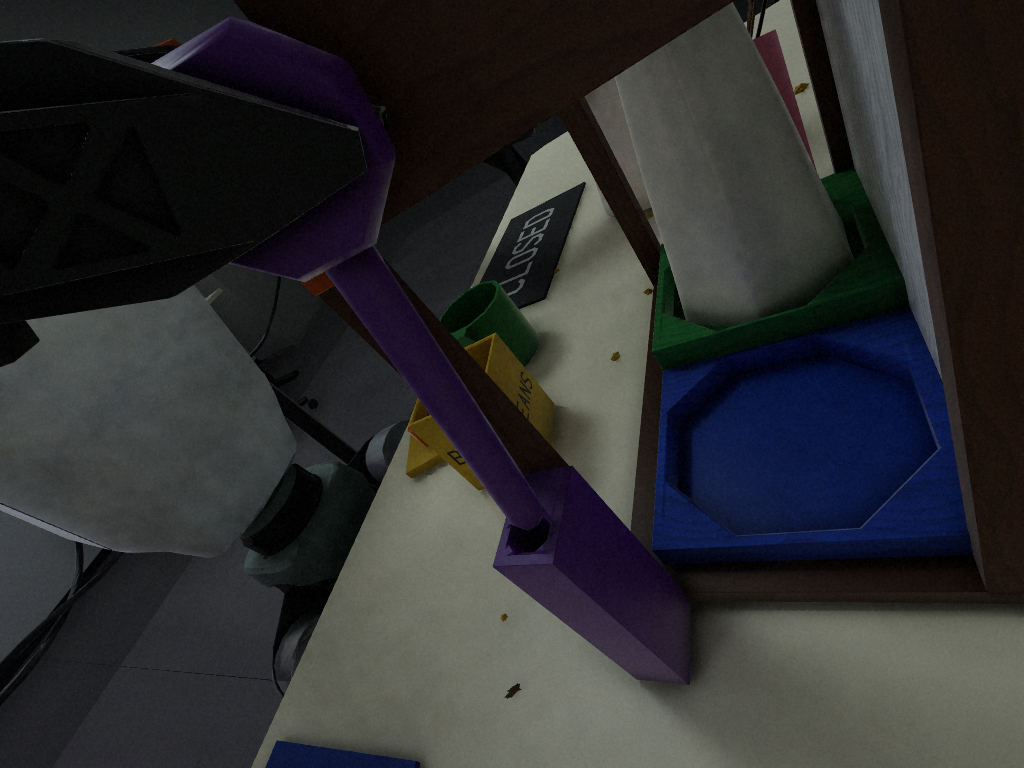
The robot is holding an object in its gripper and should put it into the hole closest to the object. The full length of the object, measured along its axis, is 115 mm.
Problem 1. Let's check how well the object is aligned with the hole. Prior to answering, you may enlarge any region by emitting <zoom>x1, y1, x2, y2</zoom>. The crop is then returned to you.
<zoom>410, 430, 600, 620</zoom>
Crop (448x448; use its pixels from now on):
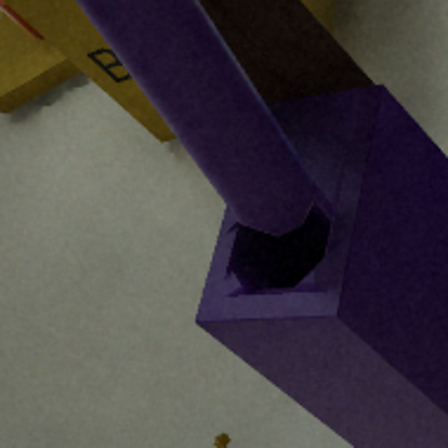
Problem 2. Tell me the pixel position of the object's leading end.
(283, 209)
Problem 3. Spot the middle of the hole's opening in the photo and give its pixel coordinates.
(281, 237)
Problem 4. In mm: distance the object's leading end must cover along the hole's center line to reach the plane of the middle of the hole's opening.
5 mm
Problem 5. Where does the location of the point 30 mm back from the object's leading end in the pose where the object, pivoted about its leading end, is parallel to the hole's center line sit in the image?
(121, 58)
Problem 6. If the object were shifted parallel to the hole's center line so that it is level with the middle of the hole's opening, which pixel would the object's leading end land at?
(306, 230)
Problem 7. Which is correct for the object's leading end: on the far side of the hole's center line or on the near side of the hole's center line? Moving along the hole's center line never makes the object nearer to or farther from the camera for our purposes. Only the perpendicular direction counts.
Near side
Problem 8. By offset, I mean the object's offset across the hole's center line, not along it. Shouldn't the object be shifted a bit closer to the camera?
No
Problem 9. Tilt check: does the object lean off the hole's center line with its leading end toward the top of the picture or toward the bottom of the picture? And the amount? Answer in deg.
Down, 8 degrees
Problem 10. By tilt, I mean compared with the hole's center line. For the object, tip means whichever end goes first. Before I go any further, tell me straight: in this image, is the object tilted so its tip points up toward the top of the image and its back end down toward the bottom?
No
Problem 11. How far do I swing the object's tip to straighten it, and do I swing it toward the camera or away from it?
6°, toward the camera
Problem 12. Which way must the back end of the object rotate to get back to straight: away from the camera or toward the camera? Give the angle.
Away from the camera, 6°
